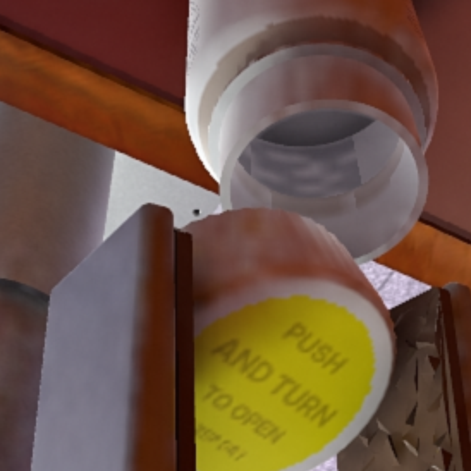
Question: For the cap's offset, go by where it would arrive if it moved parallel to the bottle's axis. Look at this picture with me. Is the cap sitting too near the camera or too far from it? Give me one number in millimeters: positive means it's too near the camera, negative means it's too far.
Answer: -8.7 mm
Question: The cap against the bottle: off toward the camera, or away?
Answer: away
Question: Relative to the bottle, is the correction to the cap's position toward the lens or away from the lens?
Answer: Toward the lens
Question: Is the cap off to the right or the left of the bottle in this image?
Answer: The left
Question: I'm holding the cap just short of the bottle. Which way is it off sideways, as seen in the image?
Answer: Left.
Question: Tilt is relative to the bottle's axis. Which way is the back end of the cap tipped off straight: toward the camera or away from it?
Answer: The back end is tipped toward the camera.
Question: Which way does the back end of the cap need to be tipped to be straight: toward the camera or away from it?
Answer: The back end needs to be tipped away from the camera.
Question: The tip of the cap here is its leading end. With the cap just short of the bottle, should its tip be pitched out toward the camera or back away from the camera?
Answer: Out toward the camera
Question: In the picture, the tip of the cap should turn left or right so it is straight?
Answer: right
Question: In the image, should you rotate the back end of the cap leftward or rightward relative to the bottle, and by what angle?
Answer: Leftward, 17°
